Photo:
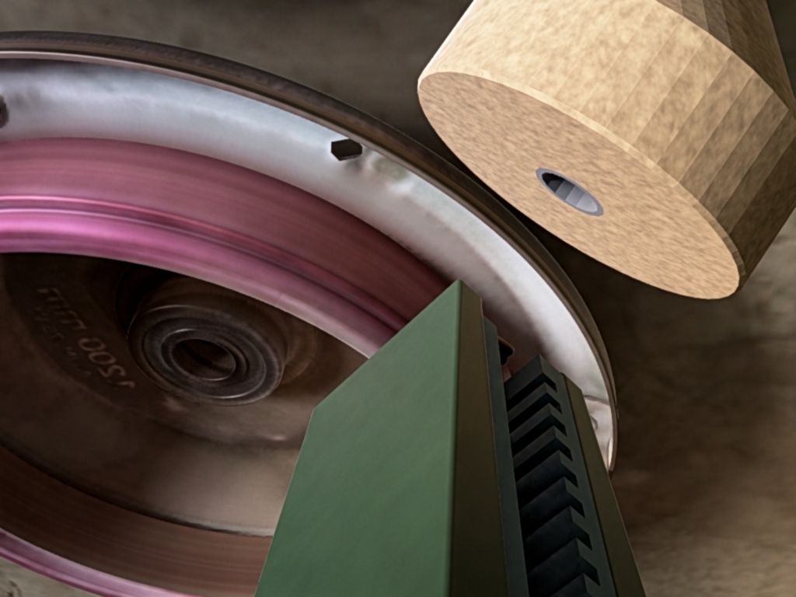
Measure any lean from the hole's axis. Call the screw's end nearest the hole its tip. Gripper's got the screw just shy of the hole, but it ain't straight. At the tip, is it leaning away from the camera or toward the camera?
Toward
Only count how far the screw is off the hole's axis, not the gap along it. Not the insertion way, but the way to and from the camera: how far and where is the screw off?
3 mm too close to the camera
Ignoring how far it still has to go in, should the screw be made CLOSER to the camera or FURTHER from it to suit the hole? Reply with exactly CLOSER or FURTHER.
FURTHER
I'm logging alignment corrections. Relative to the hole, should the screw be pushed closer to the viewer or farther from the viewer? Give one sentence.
It should be pushed farther from the viewer.
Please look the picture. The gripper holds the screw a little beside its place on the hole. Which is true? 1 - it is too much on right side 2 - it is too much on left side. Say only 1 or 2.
1
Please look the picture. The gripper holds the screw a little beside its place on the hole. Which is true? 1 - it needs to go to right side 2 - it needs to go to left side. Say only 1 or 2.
2
